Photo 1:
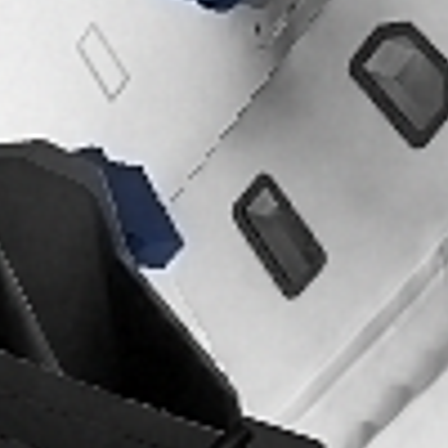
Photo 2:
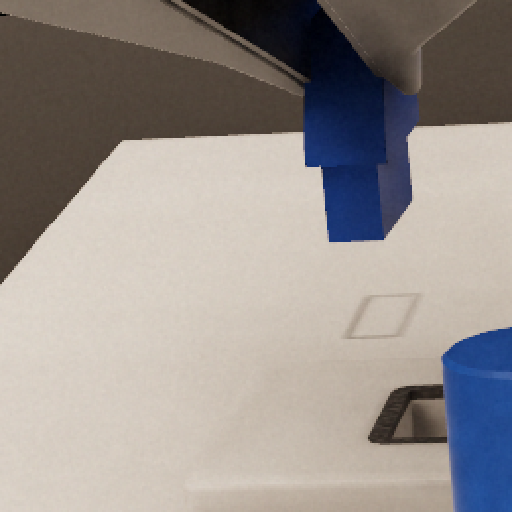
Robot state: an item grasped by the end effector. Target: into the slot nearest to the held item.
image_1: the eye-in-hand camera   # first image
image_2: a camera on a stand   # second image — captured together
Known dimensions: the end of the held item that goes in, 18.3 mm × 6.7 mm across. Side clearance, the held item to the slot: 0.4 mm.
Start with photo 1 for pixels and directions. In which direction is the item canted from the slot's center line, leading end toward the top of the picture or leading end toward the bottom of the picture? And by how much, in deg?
up, 1.1 degrees
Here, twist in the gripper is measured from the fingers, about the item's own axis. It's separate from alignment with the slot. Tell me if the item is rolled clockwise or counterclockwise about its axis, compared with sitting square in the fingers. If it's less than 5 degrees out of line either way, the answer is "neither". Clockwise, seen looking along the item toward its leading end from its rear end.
neither
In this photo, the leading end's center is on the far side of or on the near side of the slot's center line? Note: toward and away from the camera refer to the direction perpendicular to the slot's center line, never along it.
far side
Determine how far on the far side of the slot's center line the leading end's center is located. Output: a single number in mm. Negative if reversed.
9.8
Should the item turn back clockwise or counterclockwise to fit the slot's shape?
counterclockwise
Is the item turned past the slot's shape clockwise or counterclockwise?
clockwise
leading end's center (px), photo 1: [151, 217]
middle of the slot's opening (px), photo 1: [277, 234]
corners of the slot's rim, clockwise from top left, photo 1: [263, 182], [316, 259], [291, 288], [239, 211]
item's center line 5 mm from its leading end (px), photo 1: [130, 214]
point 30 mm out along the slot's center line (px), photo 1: [156, 216]
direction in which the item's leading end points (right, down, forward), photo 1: [0.73, 0.23, 0.64]
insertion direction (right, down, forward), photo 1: [0.73, 0.24, 0.63]
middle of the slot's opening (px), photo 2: [428, 413]
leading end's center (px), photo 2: [371, 220]
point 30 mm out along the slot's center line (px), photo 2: [409, 167]
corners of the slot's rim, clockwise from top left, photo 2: [408, 390], [470, 388], [449, 436], [385, 438]
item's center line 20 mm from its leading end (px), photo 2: [355, 57]
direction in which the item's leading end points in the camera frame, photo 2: [0.12, 0.96, 0.26]
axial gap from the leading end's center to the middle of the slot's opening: 21.9 mm
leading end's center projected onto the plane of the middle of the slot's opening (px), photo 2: [385, 396]
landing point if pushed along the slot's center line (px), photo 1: [237, 229]
